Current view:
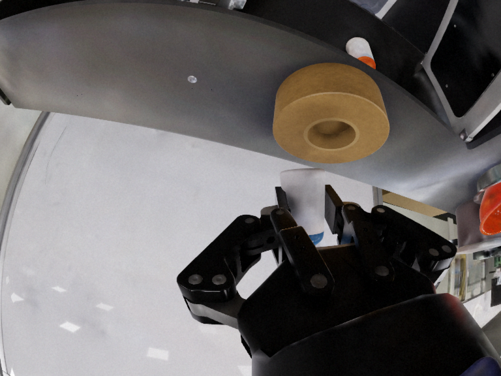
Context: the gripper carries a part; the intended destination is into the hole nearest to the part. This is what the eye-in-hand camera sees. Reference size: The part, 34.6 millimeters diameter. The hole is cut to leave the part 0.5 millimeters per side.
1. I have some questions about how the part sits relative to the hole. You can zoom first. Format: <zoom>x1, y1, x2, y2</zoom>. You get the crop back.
<zoom>240, 100, 390, 250</zoom>
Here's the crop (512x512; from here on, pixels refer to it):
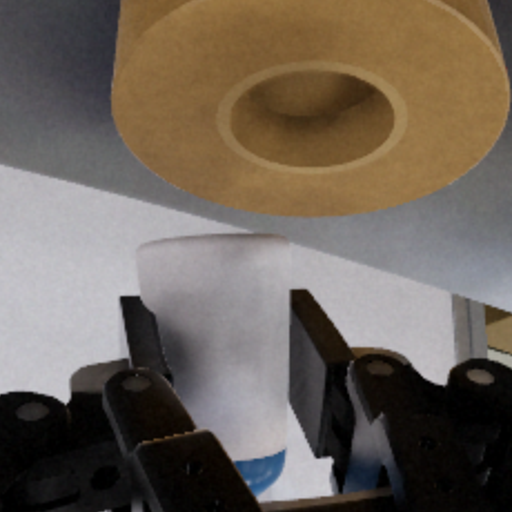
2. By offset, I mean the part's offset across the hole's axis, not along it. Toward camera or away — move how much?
17 mm toward the camera.
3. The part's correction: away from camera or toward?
Toward the camera.
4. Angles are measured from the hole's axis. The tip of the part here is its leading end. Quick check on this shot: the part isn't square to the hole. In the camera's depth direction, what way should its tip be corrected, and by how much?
Away from the camera, 22°
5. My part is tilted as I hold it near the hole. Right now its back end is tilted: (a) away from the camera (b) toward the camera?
a
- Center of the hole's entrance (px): [312, 123]
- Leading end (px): [212, 240]
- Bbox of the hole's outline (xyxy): [229, 70, 394, 167]
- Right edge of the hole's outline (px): [394, 125]
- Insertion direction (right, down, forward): [0.14, -0.93, 0.35]
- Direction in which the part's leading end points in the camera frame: [-0.05, -1.00, 0.01]
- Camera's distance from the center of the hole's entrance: 16.0 cm
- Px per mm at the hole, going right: 4.7
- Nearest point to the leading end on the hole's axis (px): [316, 205]
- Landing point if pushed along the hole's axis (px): [214, 164]
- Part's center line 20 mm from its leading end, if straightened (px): [207, 325]
